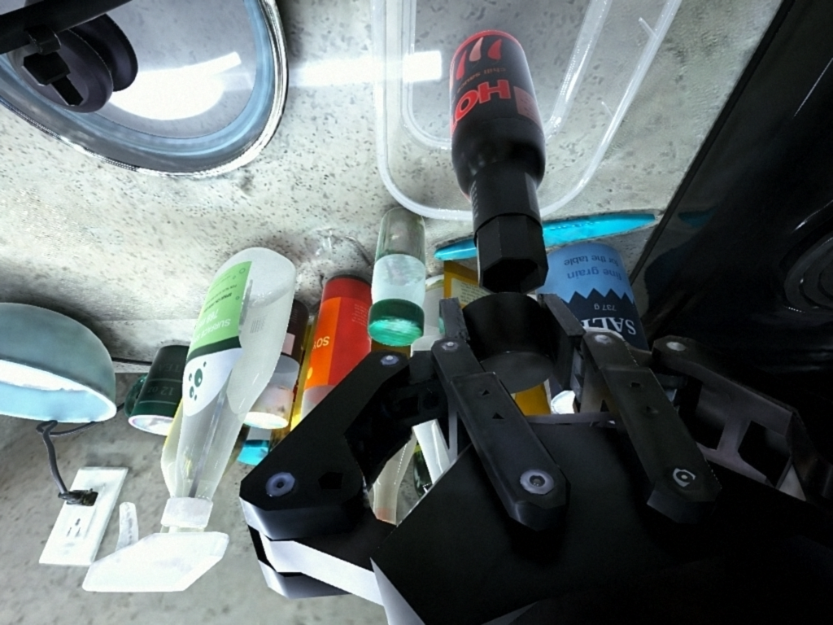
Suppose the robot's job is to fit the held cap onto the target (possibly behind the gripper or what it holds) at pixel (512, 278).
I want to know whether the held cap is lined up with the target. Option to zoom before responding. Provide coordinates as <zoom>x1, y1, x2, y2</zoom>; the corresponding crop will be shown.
<zoom>410, 220, 600, 410</zoom>
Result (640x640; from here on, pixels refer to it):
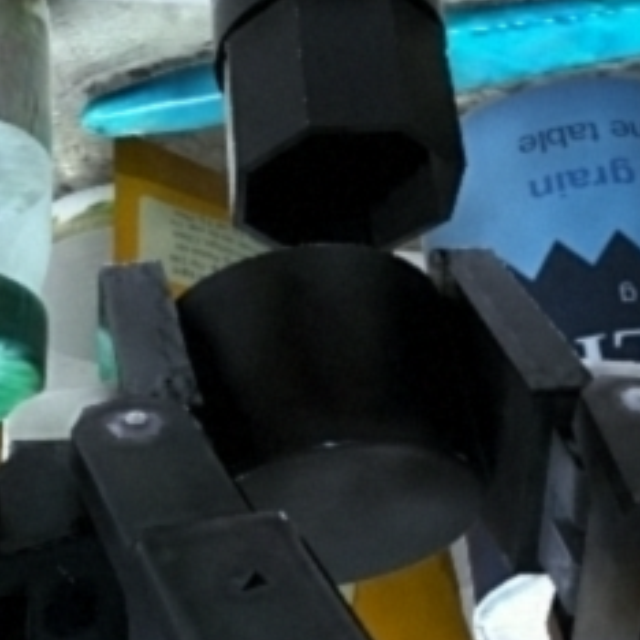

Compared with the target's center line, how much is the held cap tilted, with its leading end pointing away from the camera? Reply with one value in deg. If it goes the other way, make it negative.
4

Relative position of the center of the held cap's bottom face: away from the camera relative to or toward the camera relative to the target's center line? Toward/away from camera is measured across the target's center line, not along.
Away

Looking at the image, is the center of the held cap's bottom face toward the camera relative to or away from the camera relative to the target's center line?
Away

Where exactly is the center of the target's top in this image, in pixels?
(345, 196)

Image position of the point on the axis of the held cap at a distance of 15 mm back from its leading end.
(315, 441)

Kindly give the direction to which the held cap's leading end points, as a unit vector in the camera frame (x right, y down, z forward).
[-0.04, -0.79, 0.61]

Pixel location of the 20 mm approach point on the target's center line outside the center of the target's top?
(362, 335)

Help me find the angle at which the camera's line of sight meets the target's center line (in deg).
54

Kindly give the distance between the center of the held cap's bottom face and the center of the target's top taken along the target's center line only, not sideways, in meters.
0.0174

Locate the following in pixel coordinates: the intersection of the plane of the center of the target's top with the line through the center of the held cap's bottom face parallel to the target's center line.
(283, 215)
